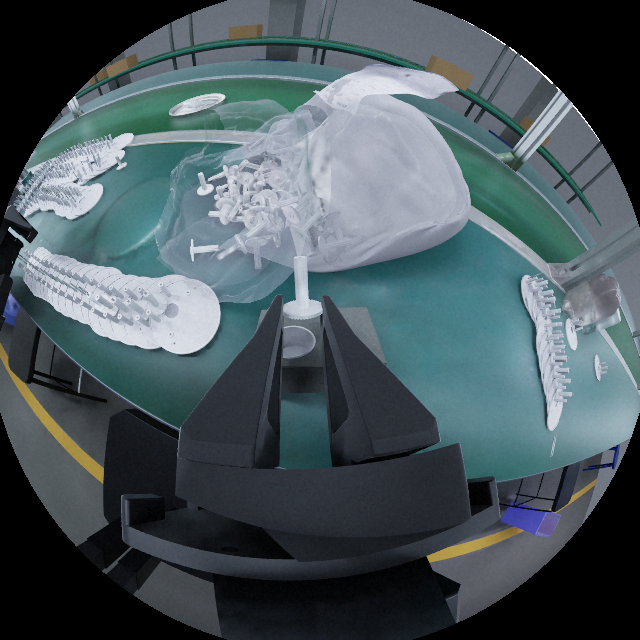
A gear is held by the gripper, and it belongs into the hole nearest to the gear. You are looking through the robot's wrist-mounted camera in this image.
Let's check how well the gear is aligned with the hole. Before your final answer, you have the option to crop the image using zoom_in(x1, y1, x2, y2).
zoom_in(200, 230, 370, 400)
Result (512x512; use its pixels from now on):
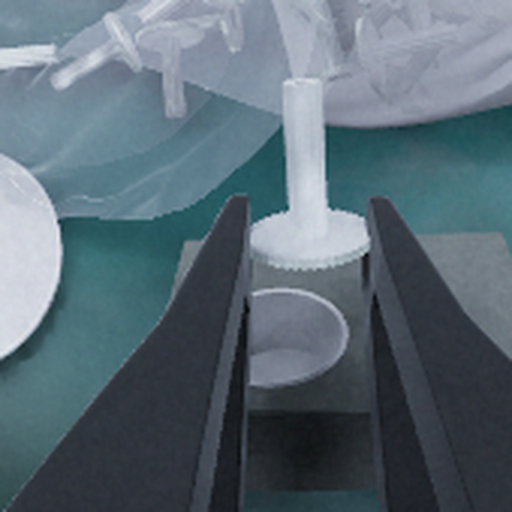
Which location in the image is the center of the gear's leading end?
(309, 248)
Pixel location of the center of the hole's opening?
(276, 334)
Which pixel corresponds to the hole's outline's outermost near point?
(278, 382)
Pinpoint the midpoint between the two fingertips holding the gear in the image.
(308, 221)
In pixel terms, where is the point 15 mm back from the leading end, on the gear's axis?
(305, 160)
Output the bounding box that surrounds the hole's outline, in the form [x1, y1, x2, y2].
[210, 291, 342, 382]
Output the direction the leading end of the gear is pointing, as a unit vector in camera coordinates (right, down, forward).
[0.02, 0.89, 0.45]
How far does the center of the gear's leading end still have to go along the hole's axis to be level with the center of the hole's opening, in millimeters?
23.8 mm
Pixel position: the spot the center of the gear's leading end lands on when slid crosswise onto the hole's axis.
(266, 230)
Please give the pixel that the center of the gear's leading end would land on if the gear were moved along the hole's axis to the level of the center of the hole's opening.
(314, 353)
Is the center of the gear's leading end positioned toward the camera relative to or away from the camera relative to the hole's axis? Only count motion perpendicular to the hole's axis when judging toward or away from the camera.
Toward
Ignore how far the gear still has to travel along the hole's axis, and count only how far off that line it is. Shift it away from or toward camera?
Away
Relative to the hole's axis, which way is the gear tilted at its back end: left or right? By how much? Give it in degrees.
0°
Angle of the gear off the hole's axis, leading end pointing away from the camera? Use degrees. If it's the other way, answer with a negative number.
-11
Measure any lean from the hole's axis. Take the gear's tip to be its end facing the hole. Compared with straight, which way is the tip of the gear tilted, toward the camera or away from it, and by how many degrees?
Toward the camera, 11°
